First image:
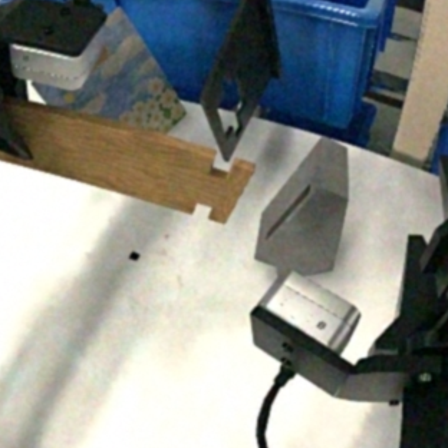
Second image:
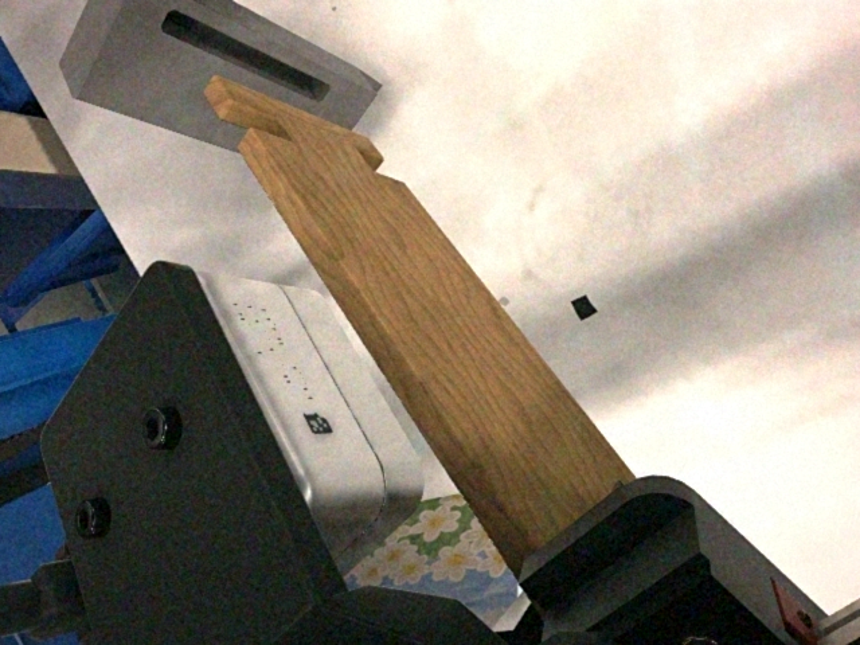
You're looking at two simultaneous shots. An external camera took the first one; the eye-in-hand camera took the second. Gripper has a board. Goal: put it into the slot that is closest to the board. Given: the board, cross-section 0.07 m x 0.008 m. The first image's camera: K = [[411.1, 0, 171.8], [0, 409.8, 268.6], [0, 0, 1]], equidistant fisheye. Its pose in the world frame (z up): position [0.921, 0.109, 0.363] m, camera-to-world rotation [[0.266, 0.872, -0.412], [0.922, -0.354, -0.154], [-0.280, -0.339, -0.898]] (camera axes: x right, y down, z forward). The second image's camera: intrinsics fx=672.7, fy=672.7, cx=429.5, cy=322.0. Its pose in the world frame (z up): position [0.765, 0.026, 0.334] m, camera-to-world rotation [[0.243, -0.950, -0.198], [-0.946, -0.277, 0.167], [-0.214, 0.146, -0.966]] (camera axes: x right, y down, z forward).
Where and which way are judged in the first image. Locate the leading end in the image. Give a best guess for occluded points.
(239, 196)
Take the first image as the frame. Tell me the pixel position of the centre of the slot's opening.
(286, 214)
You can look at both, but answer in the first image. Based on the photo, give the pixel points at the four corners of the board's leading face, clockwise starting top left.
(256, 162), (254, 171), (224, 225), (226, 217)
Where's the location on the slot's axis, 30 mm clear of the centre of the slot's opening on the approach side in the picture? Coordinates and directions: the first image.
(248, 199)
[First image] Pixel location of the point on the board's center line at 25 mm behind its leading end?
(205, 185)
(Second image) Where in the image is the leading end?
(294, 117)
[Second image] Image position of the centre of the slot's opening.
(254, 61)
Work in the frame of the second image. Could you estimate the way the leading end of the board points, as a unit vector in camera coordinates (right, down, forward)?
[-0.53, -0.74, 0.42]
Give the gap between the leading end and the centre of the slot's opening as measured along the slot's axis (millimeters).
37.3 mm
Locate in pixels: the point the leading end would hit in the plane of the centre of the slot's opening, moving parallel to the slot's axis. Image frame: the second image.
(254, 56)
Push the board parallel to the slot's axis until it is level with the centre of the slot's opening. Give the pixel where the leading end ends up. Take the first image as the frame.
(286, 215)
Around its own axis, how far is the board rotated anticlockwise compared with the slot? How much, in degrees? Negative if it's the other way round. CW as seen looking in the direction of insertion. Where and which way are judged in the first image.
-1
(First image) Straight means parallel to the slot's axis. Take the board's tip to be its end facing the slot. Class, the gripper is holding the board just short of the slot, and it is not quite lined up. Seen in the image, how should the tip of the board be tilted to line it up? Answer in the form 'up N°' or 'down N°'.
down 2°
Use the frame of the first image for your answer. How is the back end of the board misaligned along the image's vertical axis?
Tilted down
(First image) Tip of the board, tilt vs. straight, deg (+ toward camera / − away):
3°
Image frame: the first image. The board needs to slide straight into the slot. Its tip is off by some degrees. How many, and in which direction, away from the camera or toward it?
3 degrees, toward the camera.
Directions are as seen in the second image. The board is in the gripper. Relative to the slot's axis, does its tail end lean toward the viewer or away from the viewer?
Away
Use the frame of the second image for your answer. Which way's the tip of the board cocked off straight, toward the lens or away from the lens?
Toward
